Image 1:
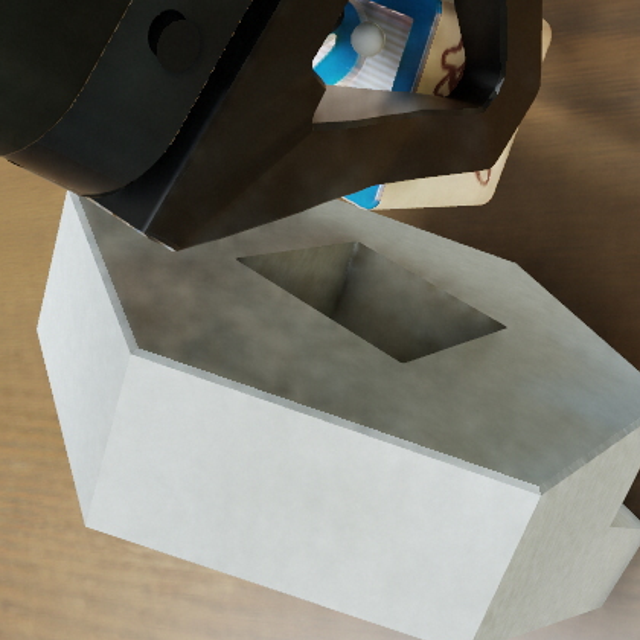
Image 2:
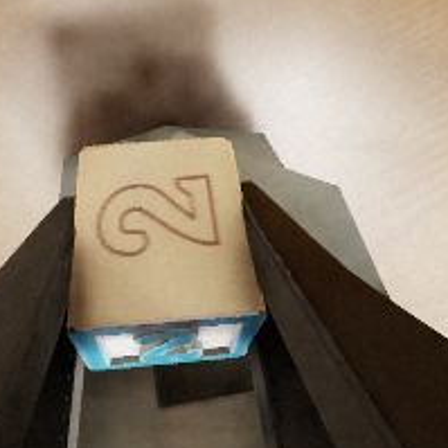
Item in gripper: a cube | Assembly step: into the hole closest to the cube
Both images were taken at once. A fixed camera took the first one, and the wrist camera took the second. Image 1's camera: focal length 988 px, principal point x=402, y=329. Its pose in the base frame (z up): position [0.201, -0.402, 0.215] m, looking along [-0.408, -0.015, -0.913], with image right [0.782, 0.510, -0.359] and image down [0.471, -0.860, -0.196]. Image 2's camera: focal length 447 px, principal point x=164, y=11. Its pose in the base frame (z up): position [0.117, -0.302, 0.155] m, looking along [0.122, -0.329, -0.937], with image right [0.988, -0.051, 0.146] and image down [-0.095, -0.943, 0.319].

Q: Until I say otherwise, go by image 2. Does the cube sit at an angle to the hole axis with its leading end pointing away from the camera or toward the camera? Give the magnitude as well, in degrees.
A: Away, 1 degree
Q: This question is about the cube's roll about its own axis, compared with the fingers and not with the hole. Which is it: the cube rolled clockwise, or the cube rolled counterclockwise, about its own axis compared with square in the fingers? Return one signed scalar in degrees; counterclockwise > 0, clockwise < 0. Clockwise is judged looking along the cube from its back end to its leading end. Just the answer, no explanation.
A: 0
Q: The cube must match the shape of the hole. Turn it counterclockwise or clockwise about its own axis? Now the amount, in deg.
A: Counterclockwise, 4 degrees
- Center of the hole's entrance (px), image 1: x=377, y=294
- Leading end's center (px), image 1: x=361, y=172
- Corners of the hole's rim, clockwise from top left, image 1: x=233, y=258, x=357, y=241, x=508, y=327, x=402, y=363
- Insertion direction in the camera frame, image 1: [-0.33, 0.87, 0.37]
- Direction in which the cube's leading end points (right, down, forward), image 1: [-0.31, 0.87, 0.37]
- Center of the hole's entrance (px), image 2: x=215, y=308
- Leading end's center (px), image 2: x=162, y=277
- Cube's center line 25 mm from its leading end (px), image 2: x=161, y=229
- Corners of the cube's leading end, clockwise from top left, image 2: x=95, y=212, x=218, y=203, x=244, y=357, x=89, y=371
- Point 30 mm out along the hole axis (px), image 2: x=228, y=261
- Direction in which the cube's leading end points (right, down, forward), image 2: [0.00, 0.74, 0.68]
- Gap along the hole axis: 14.4 mm
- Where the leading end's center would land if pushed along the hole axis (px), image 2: x=161, y=297
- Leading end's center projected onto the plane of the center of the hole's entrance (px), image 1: x=332, y=256
